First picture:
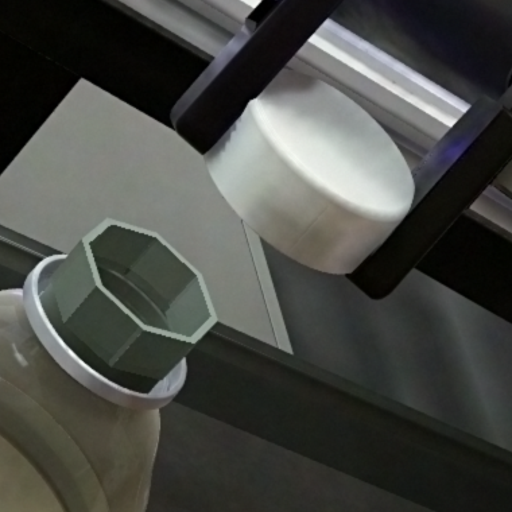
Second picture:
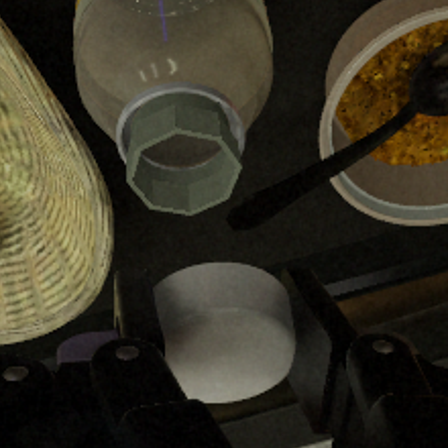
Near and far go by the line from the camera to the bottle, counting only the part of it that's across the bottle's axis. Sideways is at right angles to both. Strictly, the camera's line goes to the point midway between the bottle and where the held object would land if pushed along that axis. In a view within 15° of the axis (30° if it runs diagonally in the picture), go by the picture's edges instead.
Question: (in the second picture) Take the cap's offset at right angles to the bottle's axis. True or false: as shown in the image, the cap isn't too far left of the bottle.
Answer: True
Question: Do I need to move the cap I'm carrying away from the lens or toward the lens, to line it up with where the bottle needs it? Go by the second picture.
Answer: I need to move it toward the lens.
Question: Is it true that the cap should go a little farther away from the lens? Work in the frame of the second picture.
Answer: No
